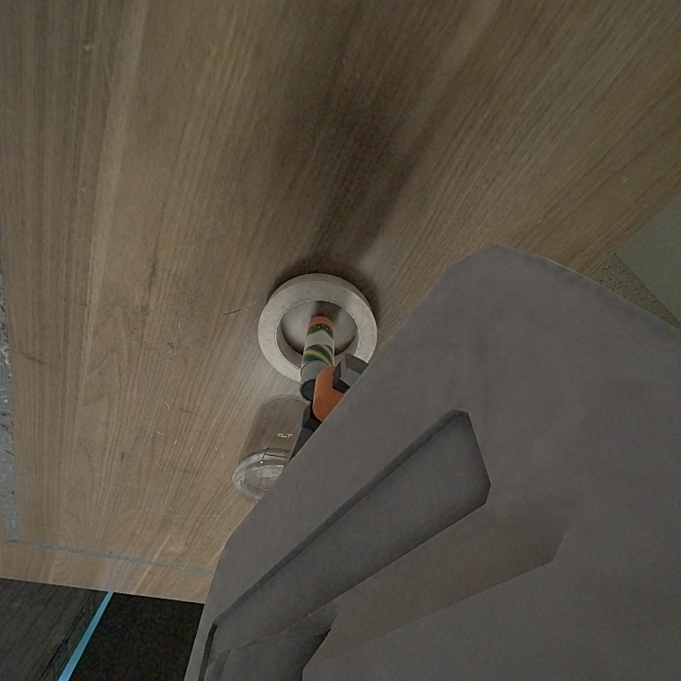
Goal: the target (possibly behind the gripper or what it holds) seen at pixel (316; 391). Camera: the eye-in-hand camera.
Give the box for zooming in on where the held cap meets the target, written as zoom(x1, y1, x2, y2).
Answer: zoom(270, 280, 420, 430)
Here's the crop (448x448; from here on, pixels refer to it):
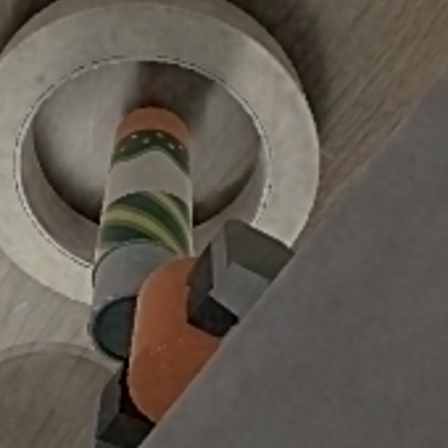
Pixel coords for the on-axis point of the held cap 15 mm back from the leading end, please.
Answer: (197, 353)
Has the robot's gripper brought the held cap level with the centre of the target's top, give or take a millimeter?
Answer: No
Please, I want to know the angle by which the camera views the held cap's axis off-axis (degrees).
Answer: 39
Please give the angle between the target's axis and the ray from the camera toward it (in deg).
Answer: 42
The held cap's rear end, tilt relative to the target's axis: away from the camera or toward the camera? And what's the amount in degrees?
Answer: 2° toward
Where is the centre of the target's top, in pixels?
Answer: (139, 331)
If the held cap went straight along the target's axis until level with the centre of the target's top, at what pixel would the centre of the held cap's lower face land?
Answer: (197, 284)
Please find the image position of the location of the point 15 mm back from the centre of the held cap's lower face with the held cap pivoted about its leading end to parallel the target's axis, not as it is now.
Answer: (199, 355)
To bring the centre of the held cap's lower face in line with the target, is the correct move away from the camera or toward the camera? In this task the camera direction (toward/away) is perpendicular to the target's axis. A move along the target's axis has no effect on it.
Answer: Away
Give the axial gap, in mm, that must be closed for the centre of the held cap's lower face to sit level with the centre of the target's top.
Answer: 7 mm
